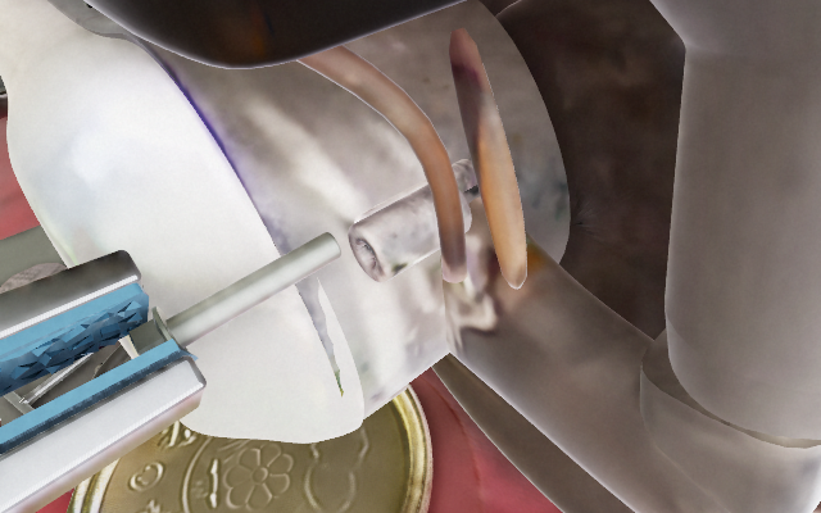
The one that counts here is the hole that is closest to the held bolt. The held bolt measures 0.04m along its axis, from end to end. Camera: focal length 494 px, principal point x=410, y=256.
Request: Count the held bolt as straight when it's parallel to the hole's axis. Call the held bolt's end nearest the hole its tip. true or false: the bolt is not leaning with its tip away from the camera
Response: true

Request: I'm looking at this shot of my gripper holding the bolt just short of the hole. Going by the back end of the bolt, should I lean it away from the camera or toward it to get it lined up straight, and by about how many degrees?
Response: Toward the camera, 6°

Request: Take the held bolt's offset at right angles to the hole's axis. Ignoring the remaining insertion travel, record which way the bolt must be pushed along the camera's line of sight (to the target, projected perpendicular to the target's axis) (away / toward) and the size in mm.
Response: Away, 5.9 mm

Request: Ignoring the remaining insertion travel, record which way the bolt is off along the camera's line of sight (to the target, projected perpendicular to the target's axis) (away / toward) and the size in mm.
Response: Toward, 5.9 mm

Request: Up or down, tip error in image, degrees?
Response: Up 2°

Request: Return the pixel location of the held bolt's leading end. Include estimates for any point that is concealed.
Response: x=335, y=243

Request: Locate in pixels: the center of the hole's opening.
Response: x=366, y=255

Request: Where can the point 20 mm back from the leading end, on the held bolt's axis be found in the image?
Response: x=245, y=294

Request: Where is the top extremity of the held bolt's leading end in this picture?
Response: x=327, y=230

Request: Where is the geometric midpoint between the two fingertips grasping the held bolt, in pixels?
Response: x=160, y=334

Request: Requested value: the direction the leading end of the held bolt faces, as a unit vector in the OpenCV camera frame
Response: [0.80, -0.49, 0.35]

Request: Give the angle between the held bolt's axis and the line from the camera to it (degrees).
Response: 76

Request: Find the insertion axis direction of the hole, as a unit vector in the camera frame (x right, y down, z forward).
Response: [0.78, -0.45, 0.44]

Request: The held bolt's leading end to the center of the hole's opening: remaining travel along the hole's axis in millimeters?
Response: 7.1 mm

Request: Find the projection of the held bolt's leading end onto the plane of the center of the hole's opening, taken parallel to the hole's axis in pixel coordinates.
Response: x=363, y=228

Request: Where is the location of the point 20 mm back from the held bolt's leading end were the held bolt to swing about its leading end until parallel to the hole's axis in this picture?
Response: x=244, y=290
